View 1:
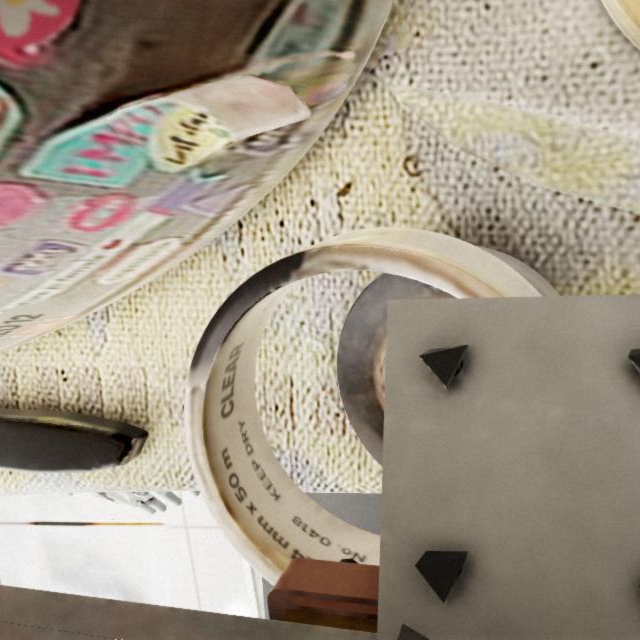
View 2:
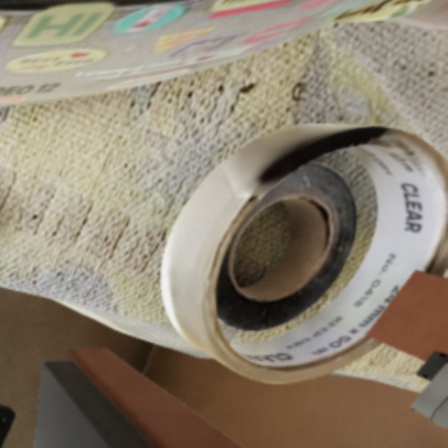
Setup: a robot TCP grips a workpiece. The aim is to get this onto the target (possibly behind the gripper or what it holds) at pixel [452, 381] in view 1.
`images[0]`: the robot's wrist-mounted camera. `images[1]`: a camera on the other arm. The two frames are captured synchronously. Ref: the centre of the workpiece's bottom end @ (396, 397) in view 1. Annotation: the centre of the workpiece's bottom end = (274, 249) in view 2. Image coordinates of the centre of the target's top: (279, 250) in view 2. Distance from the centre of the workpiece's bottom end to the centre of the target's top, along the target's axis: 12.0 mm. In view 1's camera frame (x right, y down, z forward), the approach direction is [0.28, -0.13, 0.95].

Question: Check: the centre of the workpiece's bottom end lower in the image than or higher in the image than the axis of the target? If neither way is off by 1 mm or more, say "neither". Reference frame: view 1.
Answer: Lower
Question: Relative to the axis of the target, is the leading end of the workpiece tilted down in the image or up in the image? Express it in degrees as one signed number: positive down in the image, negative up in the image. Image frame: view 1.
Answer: -3.0
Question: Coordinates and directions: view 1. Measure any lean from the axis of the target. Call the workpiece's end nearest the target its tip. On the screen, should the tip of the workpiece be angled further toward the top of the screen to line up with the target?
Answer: No
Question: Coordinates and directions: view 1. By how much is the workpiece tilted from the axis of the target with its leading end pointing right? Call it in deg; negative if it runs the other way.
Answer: -1.0
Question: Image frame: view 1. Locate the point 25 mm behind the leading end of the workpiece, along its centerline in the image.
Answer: (370, 436)
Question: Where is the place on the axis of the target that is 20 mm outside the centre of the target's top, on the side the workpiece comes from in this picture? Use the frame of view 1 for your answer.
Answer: (437, 404)
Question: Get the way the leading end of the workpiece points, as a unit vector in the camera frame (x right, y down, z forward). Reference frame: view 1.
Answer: [0.27, -0.18, 0.95]
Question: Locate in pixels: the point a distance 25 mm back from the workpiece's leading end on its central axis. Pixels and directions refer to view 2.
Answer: (323, 263)
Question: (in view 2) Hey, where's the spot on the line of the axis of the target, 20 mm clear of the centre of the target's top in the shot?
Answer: (317, 258)
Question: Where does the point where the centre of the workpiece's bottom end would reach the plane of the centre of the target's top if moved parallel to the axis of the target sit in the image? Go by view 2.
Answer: (253, 245)
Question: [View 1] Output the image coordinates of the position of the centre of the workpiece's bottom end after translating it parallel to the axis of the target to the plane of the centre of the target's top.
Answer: (407, 384)
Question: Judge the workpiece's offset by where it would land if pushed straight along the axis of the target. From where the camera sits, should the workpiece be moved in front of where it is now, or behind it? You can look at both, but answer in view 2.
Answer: behind
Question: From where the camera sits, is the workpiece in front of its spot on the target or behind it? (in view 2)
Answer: in front
